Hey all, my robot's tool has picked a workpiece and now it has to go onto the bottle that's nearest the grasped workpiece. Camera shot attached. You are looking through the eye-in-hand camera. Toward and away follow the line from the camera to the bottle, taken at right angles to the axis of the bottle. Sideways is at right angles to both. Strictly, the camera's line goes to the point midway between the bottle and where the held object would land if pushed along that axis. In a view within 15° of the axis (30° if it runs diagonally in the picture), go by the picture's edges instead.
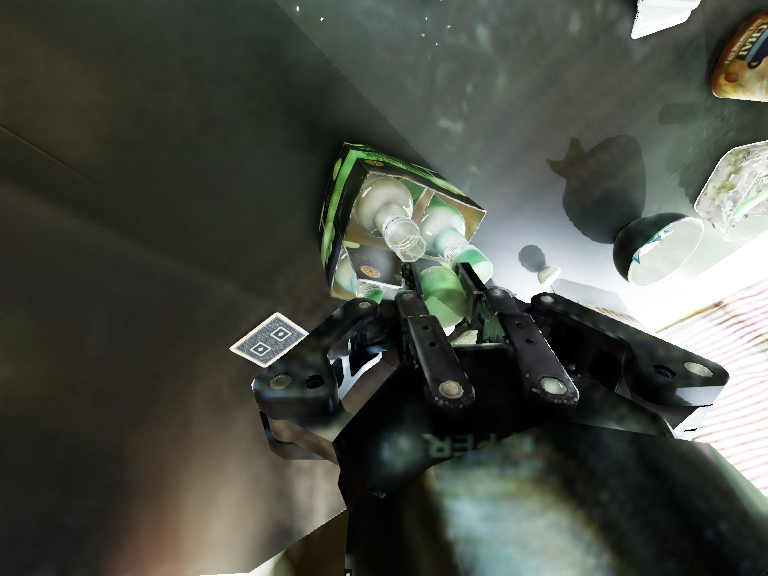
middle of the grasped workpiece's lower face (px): (436, 285)
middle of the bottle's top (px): (411, 249)
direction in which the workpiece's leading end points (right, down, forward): [-0.01, -0.52, 0.86]
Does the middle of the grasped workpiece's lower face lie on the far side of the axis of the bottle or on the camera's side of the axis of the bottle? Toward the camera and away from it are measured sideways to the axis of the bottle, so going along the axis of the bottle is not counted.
far side
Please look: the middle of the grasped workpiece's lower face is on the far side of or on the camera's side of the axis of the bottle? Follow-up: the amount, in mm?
far side, 3 mm
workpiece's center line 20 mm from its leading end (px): (442, 306)
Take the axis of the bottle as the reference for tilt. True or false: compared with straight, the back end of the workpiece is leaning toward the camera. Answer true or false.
true
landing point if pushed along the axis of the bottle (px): (413, 252)
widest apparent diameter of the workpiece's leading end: 46 px
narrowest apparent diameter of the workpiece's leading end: 38 px
